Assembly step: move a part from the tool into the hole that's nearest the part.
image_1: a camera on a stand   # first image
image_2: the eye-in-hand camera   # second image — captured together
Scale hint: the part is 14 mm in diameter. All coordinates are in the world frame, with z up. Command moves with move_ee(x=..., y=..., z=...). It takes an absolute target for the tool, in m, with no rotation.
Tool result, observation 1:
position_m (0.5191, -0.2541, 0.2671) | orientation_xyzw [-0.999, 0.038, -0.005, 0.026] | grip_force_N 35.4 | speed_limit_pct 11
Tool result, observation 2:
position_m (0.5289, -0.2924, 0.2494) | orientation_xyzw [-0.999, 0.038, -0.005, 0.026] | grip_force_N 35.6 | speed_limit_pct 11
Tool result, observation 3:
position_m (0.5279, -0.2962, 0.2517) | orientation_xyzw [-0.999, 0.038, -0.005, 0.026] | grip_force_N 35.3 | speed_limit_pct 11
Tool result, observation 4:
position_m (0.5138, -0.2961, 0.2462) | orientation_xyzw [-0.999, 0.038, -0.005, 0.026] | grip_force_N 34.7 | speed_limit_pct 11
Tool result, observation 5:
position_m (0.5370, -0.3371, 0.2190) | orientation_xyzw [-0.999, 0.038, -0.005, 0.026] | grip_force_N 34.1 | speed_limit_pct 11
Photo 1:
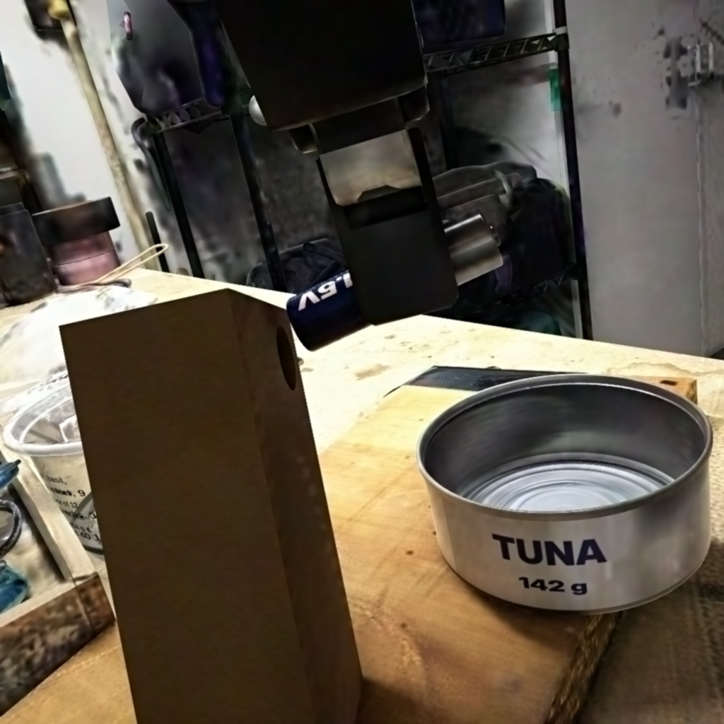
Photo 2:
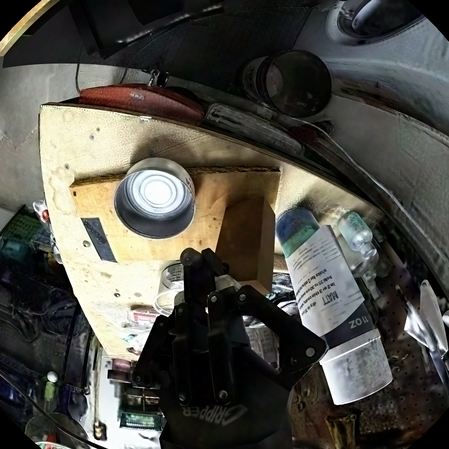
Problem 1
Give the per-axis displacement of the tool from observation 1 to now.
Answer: (0.0179, -0.0830, -0.0481)
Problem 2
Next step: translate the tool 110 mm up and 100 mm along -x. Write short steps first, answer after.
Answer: Now at (0.5370, -0.3371, 0.2190)
Move by (-0.1000, 0.0000, 0.1100)
x: 0.5370 - 0.1000 = 0.4370
y: -0.3371 + 0.0000 = -0.3371
z: 0.2190 + 0.1100 = 0.3290
So: move_ee(x=0.4370, y=-0.3371, z=0.3290)
